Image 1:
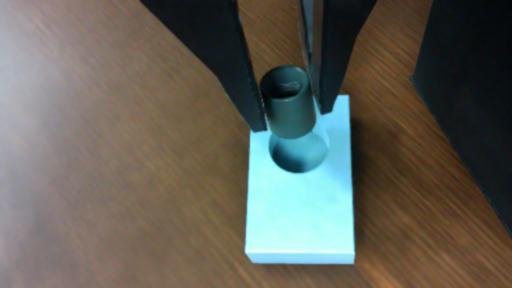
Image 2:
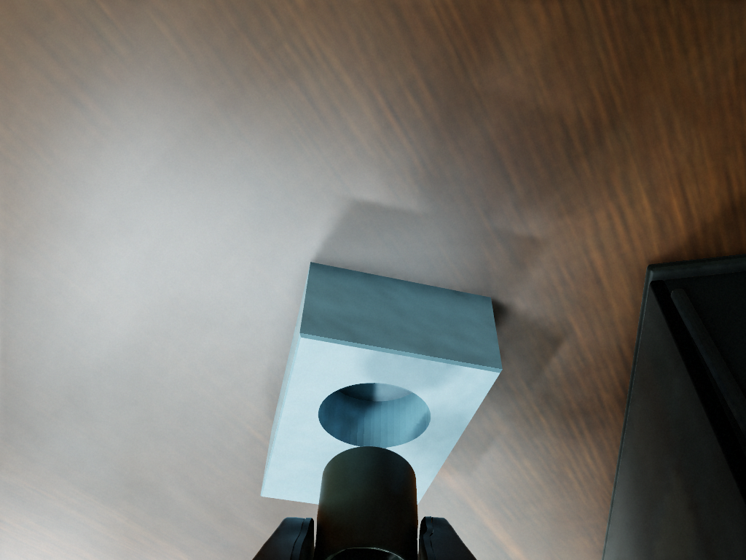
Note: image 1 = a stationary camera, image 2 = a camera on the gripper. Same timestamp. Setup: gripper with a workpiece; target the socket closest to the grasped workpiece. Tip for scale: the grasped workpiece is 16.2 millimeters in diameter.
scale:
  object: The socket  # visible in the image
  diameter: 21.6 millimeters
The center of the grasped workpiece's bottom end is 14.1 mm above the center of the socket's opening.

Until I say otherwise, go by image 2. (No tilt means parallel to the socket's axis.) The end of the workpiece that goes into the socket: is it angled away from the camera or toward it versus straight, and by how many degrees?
Away from the camera, 15.2°
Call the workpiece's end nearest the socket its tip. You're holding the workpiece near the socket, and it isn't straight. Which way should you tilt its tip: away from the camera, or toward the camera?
toward
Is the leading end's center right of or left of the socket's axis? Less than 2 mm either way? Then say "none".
none
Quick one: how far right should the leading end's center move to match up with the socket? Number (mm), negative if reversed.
1
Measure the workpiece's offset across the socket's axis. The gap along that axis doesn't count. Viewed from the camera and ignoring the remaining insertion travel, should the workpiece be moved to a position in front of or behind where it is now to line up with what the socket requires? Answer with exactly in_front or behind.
behind
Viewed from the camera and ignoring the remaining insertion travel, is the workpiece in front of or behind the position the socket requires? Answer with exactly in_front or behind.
in_front
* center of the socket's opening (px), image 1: (298, 144)
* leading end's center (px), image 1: (292, 121)
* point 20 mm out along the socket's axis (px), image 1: (294, 119)
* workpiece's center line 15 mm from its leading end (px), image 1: (286, 90)
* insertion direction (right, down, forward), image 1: [0.14, 0.40, 0.91]
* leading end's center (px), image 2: (369, 479)
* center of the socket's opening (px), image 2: (374, 417)
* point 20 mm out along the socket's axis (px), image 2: (371, 519)
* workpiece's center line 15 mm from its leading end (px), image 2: (366, 555)
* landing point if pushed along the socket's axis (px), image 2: (371, 409)
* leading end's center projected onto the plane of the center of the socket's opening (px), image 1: (295, 138)
